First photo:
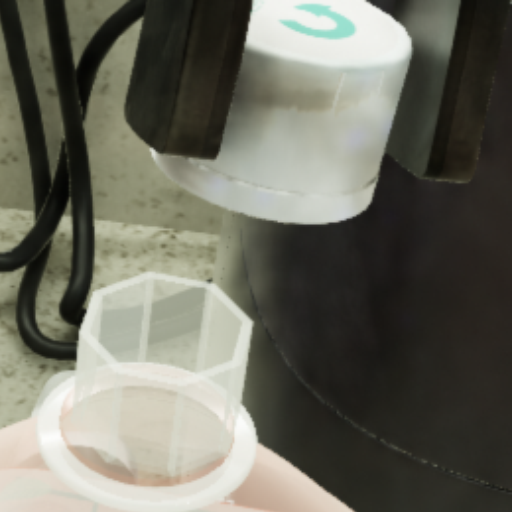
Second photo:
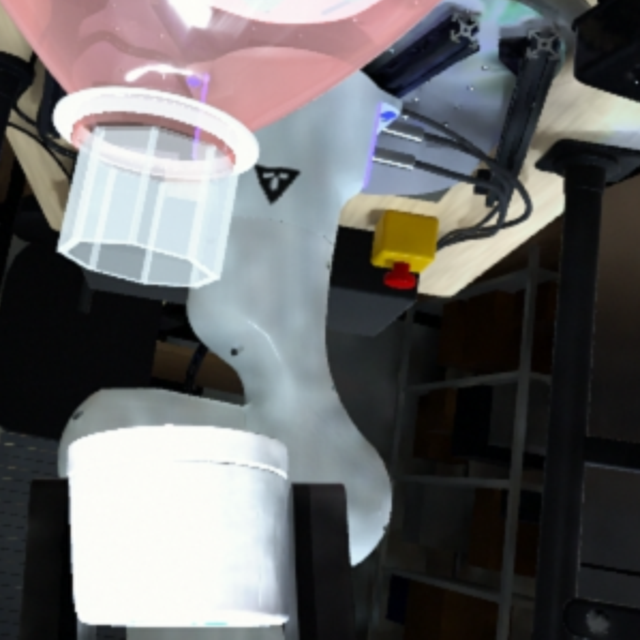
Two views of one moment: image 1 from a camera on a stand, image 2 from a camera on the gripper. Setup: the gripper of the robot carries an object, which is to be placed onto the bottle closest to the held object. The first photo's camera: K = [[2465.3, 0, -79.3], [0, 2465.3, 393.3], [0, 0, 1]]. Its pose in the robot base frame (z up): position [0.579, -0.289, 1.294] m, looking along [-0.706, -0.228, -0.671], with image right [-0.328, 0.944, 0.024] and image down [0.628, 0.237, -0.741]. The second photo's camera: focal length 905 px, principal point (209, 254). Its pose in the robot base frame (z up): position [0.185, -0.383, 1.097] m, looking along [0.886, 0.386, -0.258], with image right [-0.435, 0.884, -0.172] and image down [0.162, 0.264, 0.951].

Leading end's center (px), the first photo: (260, 171)
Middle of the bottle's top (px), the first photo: (167, 327)
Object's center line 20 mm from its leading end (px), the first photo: (297, 38)
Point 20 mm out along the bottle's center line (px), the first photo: (180, 217)
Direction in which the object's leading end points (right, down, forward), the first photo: [-0.17, 0.84, 0.52]
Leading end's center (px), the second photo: (178, 449)
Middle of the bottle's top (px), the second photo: (138, 264)
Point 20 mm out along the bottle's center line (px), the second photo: (112, 395)
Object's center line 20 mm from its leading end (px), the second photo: (176, 599)
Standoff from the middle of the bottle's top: 26 mm
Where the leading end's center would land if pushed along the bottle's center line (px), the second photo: (209, 274)
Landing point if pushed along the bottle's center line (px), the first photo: (239, 316)
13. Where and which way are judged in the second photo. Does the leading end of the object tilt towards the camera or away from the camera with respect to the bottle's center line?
Away
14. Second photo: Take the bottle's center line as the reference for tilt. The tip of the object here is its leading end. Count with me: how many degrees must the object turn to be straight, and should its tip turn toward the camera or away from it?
10 degrees, toward the camera.
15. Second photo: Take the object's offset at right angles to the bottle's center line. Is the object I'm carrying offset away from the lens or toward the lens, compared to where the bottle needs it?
It's offset toward the lens.
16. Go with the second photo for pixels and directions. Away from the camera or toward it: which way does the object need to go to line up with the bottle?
away
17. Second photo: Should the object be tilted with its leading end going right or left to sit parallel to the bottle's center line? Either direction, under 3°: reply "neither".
Right
